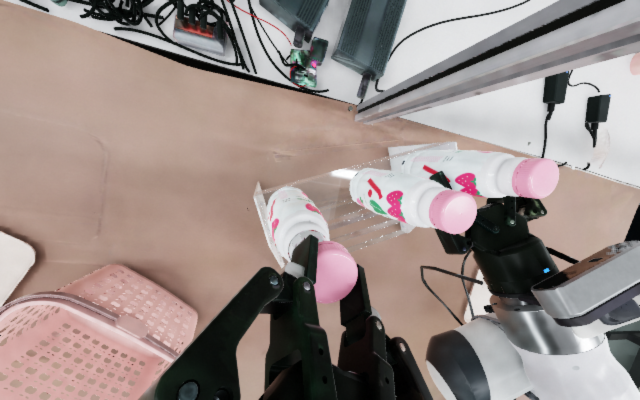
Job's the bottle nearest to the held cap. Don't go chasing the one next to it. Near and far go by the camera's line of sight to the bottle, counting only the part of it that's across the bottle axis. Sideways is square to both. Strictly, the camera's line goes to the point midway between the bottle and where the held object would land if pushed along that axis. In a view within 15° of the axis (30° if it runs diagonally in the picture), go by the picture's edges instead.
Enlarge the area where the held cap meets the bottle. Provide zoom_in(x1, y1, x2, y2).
zoom_in(270, 200, 380, 310)
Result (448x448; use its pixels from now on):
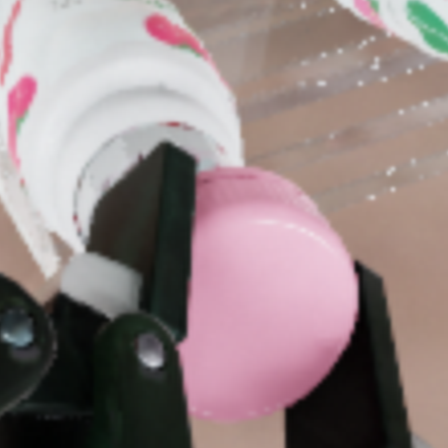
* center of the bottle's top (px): [170, 228]
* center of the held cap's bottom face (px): [223, 271]
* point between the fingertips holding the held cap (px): [242, 233]
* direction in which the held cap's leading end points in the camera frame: [-0.23, -0.22, 0.95]
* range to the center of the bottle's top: 18.5 cm
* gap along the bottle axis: 17.8 mm
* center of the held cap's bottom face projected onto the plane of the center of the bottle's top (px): [200, 229]
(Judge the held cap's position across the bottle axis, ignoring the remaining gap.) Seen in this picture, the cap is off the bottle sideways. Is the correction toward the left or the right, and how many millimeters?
Toward the left, 5.2 mm
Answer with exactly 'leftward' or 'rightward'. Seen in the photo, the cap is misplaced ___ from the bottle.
rightward
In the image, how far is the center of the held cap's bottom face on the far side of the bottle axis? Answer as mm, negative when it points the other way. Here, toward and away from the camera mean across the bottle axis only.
3.4
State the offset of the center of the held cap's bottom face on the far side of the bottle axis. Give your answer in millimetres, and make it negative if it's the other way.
3.4
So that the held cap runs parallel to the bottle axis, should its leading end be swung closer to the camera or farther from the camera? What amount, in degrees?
farther, 1.9°
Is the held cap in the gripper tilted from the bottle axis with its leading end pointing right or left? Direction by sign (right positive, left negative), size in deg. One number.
1.3
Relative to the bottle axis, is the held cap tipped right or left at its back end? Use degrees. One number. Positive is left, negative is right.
1.3
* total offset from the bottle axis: 6.2 mm
